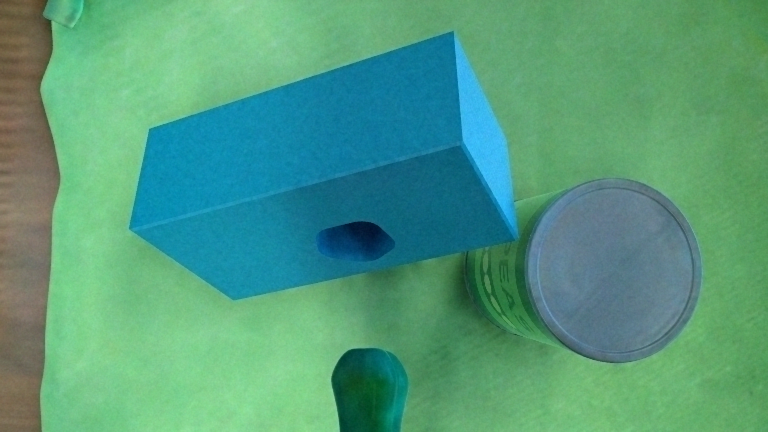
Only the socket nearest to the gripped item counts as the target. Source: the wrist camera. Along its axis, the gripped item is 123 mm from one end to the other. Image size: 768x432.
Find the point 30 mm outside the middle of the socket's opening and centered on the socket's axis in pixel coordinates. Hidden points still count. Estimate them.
(353, 364)
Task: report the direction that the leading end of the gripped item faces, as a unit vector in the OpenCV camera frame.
[0.00, -0.94, 0.34]
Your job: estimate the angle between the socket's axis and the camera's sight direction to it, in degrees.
60
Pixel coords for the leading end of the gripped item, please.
(369, 349)
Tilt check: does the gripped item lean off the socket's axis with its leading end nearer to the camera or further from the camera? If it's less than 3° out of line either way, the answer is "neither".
nearer
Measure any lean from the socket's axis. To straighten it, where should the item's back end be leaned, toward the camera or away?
It should be leaned toward the camera.
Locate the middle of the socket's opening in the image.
(355, 242)
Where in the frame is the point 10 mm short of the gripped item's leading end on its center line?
(368, 395)
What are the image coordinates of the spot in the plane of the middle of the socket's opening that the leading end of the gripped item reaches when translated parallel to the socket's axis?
(369, 256)
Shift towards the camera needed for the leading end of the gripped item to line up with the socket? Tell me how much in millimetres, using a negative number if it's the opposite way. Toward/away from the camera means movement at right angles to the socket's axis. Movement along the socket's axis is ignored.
7
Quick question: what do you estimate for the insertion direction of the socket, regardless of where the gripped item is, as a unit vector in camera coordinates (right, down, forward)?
[-0.01, -0.85, 0.52]
